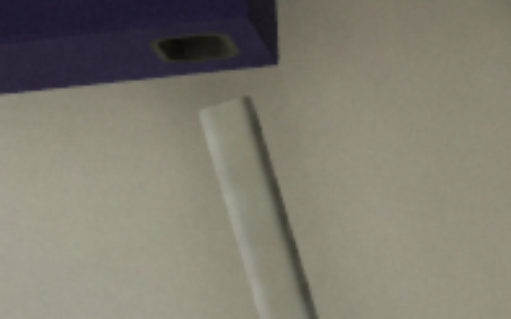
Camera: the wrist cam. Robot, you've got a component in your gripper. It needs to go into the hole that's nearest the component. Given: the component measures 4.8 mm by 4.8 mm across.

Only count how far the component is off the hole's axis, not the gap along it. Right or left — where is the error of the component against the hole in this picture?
Right
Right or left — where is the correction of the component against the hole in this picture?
Left
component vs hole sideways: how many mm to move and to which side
2.6 mm, left
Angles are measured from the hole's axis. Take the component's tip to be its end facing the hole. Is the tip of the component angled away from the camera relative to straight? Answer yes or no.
no
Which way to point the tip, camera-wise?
Away from the camera.
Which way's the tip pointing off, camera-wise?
Toward the camera.
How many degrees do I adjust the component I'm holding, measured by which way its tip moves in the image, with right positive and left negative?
14°
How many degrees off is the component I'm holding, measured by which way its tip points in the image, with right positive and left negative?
-14°
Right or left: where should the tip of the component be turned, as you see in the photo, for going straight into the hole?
right
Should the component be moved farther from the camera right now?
No
